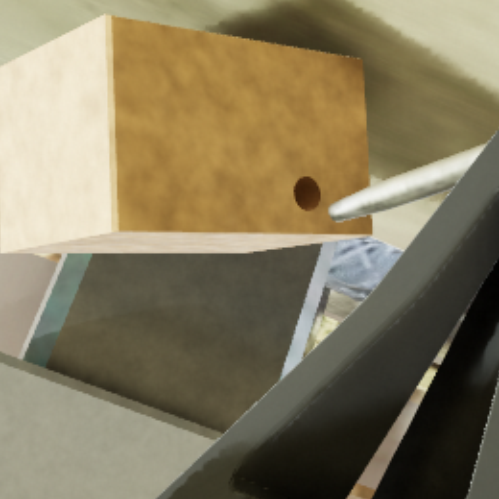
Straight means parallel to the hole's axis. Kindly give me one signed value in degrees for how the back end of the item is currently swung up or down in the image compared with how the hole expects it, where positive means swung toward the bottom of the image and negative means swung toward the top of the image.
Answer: -7°
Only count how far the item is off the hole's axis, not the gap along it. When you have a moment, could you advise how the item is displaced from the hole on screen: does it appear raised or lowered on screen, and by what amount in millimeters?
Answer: Lowered, 4 mm
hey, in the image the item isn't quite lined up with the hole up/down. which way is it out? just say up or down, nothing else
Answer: down
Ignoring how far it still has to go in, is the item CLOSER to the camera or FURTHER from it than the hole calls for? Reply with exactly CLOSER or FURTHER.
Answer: FURTHER
